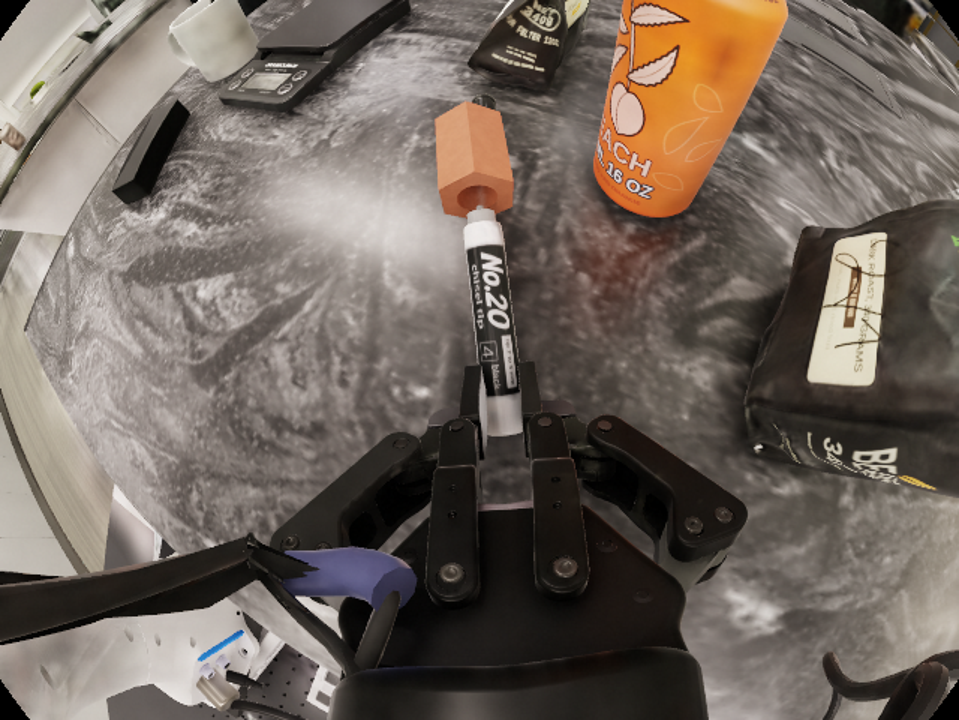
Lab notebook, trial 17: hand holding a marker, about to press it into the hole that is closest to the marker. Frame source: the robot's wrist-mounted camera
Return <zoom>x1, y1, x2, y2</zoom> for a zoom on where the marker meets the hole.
<zoom>400, 140, 600, 340</zoom>
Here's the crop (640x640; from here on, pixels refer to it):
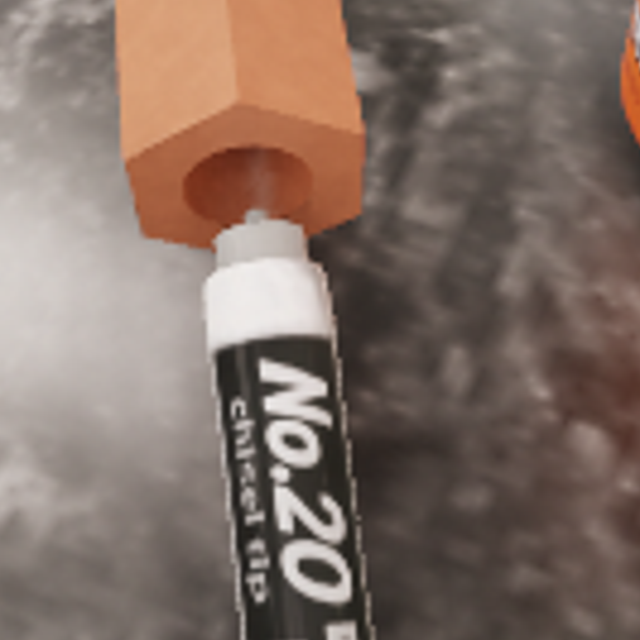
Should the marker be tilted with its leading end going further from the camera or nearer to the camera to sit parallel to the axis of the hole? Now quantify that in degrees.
18° further
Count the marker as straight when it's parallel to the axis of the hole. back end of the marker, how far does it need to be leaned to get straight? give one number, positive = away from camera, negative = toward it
-18°
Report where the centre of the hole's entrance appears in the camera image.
(247, 186)
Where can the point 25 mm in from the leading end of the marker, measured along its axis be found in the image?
(276, 376)
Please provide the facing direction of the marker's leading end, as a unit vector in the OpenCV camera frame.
[-0.11, -0.99, -0.05]
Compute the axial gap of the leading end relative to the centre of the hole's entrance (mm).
3.5
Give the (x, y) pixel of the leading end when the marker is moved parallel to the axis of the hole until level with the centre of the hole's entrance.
(253, 189)
